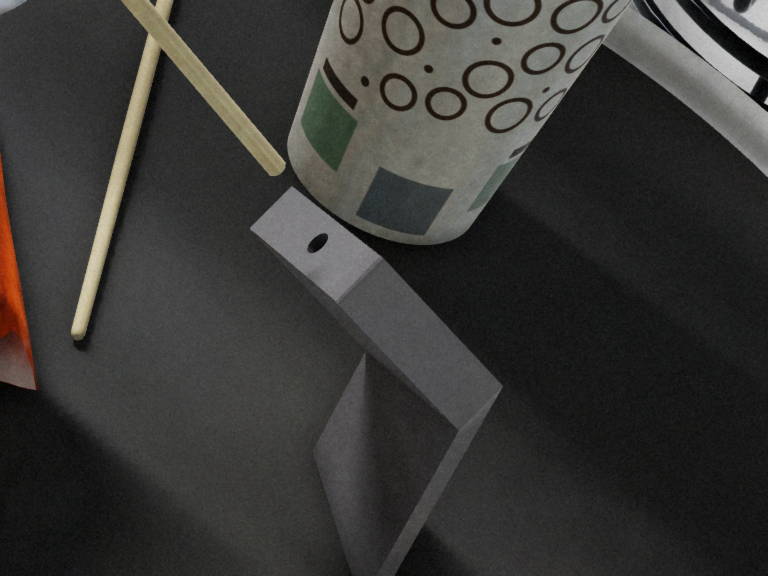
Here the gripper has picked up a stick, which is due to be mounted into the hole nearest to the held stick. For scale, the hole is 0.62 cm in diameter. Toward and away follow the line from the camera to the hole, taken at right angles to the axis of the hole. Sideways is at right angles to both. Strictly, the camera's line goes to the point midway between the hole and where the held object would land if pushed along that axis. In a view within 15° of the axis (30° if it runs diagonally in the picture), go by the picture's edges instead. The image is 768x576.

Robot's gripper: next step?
Swing the stick's tail end 3° to the left and 3° further from the camera, pivoting on its leading end. Shift the stick 5.1 mm to the left. Then slide it straight in.
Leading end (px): (278, 170)
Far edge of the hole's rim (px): (313, 238)
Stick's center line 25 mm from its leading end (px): (216, 96)
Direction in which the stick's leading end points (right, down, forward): [0.55, 0.65, 0.53]
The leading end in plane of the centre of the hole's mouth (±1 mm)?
No
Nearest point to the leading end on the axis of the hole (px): (262, 185)
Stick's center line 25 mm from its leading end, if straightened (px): (211, 98)
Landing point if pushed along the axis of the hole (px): (333, 228)
